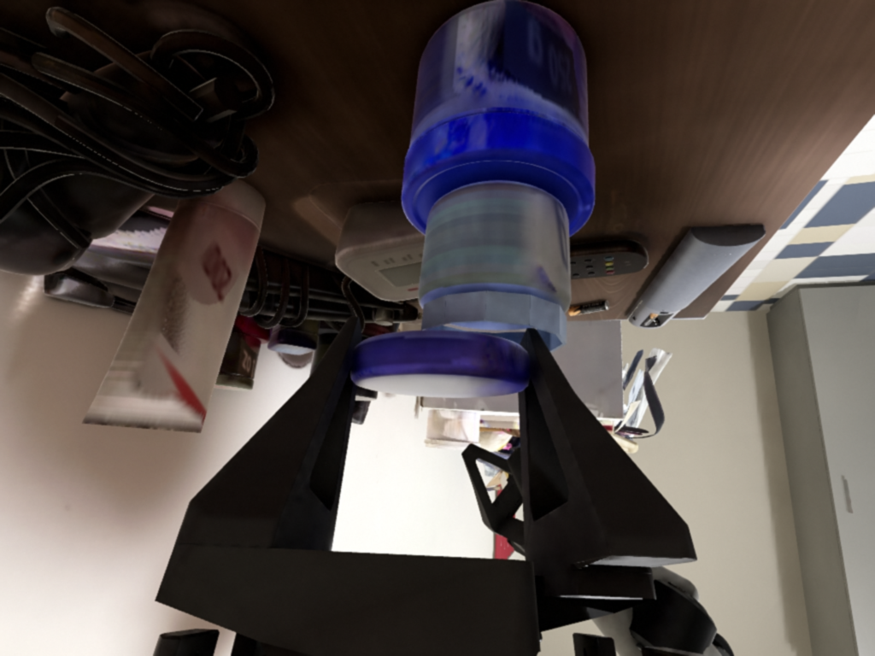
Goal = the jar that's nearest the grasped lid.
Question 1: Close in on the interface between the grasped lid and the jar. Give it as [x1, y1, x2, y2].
[190, 80, 690, 580]
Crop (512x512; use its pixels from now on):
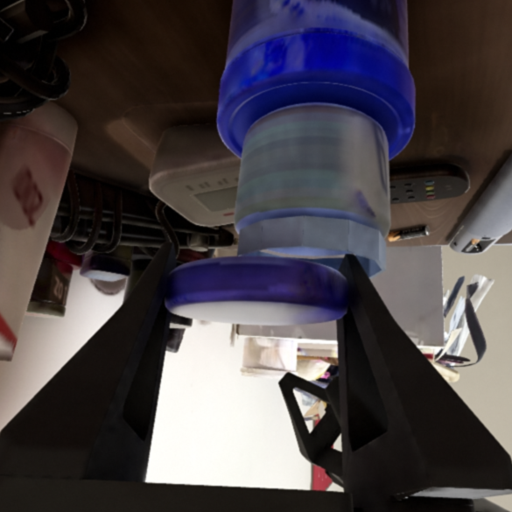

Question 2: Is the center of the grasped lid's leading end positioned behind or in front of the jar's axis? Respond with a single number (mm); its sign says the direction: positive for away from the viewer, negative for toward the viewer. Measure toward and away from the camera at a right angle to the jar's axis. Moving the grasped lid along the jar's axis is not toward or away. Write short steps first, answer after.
Leading end at (258, 276), jar at (308, 267)
Gap along the axis ≈ 6.6 mm
Pushed straight on, it lands at (260, 257)
Its miss has a component of 6.6 px toward the viewer
Scale that way ≈ 0.69 px/mm
Offset = 6.6 / 0.69 = 9.6 mm
Final answer: -9.6

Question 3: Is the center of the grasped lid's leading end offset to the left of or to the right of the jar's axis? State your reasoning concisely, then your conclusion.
Leading end at (258, 276), jar at (308, 267)
Gap along the axis ≈ 6.6 mm
Pushed straight on, it lands at (260, 257)
Its miss has a component of 48.4 px to the left
Scale that way ≈ 2.84 px/mm
Offset = 48.4 / 2.84 = 17.0 mm
Final answer: Left
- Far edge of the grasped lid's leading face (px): (262, 293)
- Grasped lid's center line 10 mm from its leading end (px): (257, 306)
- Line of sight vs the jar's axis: 76°
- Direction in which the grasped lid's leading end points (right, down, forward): [0.05, -0.96, 0.28]
